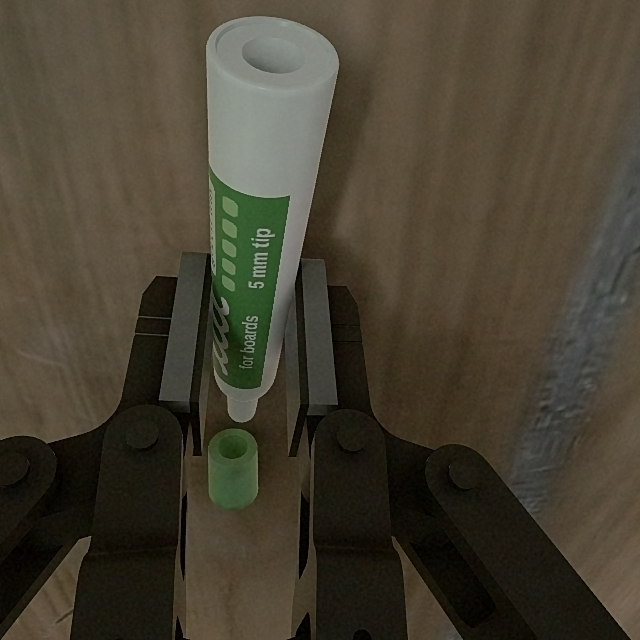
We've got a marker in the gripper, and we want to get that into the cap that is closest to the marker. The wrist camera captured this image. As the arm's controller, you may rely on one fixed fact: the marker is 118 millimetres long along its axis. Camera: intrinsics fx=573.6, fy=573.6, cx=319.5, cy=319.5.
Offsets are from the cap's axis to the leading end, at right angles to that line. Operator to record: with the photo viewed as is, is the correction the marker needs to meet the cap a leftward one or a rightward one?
Leftward
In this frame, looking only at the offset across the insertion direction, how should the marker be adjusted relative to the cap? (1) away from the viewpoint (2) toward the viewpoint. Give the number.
1
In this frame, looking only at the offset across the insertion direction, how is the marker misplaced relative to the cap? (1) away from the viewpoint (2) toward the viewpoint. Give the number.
2
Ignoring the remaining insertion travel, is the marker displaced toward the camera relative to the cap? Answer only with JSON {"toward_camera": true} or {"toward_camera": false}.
{"toward_camera": true}
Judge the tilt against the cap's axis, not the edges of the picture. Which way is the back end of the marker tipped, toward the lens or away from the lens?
Toward the lens
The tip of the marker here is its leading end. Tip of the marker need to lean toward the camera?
Yes
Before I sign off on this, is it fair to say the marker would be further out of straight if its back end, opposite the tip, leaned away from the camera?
No
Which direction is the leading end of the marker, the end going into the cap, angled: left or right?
left
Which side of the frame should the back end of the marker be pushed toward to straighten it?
Left
